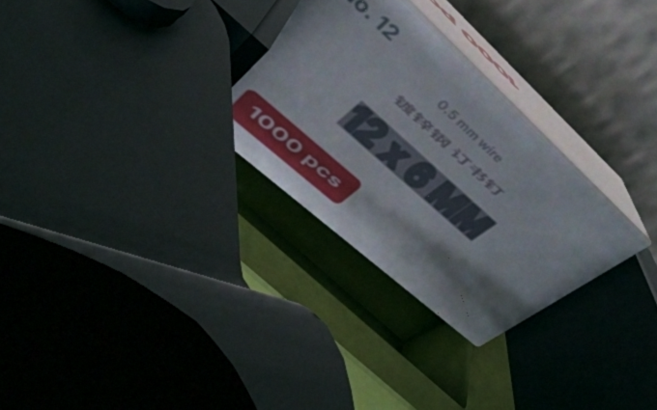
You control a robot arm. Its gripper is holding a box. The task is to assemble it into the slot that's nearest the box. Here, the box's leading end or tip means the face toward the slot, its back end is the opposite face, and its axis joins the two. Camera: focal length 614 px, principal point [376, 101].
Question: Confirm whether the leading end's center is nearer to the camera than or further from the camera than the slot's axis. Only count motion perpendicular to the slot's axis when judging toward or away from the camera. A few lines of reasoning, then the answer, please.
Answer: Leading end at [348, 206], slot at [335, 230]
Gap along the axis ≈ 3.9 mm
Pushed straight in, it lands at [331, 218]
Its miss has a component of 3.1 px further from the camera
Scale that way ≈ 4.3 px/mm
Offset = 3.1 / 4.3 = 0.7 mm
Answer: further
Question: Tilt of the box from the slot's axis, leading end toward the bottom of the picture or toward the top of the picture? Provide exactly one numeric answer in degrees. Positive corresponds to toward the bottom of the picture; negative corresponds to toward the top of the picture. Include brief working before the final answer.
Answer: Leading end at [348, 206]
20 mm back along its center line: [450, 125]
If it were straight, that would be at [449, 134]
The difference has a component of 7.1 px toward the top of the picture
At about 7.6 px/mm, that's 7.1 / 7.6 = 0.9 mm
Its back end leans asin(0.9 / 20) = 3° that way, so its leading end points toward the bottom of the picture
Answer: +3
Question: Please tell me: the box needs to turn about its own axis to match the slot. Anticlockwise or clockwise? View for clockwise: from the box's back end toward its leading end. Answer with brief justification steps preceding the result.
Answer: Across its leading end, its midline runs from [200, 82] to [474, 311]
Matched to the slot, that would run from [205, 75] to [475, 321]
So it's rolled about 4° anticlockwise
Answer: clockwise
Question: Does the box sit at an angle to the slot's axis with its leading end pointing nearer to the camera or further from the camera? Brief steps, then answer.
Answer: If it were straight, the box would be seen about 53° from end-on
It's seen about 59° from end-on
Its back end leans 59 - 53 = 6° further from the camera, so its leading end points nearer to the camera
Answer: nearer
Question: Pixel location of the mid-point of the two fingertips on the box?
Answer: [430, 140]
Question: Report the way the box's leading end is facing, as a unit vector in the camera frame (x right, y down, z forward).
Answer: [-0.70, 0.61, 0.38]
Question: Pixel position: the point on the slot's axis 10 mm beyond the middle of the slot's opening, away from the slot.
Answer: [381, 198]
